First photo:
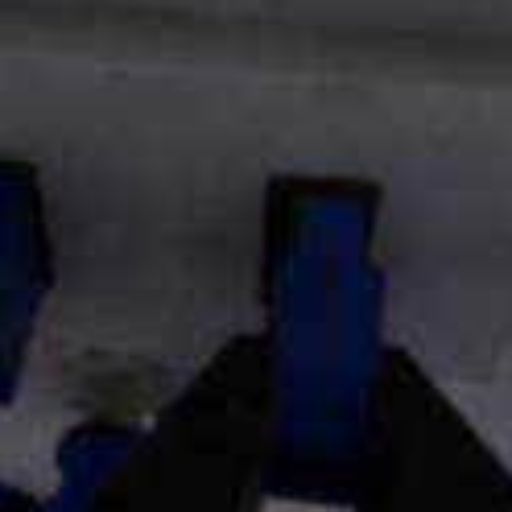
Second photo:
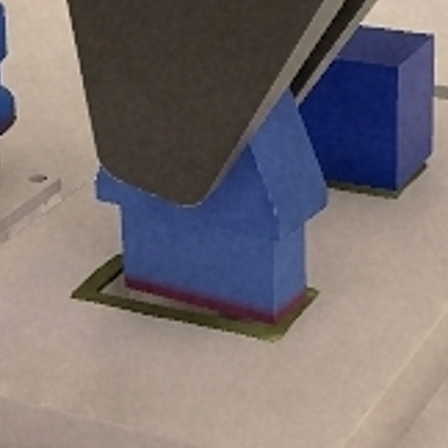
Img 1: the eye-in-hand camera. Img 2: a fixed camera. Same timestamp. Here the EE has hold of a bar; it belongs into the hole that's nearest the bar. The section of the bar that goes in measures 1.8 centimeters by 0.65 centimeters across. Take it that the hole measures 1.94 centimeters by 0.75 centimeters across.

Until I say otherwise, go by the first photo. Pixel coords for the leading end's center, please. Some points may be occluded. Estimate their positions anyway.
(316, 239)
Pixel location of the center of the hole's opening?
(315, 251)
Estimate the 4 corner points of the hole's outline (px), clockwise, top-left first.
(287, 190), (359, 196), (339, 304), (275, 299)
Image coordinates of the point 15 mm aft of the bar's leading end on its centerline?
(312, 365)
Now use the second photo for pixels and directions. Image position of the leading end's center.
(214, 293)
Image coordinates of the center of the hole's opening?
(192, 293)
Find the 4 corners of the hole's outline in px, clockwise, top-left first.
(92, 291), (127, 261), (293, 294), (262, 327)
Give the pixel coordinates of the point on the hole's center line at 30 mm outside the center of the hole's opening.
(180, 12)
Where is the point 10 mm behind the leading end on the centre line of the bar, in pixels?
(210, 203)
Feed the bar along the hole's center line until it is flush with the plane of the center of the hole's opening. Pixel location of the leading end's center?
(215, 297)
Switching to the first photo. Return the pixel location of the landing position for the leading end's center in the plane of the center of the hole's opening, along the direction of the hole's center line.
(316, 236)
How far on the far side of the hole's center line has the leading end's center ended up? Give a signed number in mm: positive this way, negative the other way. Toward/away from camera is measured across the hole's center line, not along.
-2.5
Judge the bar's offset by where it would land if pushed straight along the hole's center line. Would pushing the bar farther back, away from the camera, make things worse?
No
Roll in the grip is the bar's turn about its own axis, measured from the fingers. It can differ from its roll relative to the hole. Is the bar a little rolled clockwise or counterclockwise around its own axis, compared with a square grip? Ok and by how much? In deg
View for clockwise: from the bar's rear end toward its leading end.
6 degrees clockwise
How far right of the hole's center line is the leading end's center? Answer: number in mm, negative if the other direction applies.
0.1
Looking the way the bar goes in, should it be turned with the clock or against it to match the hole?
Against it
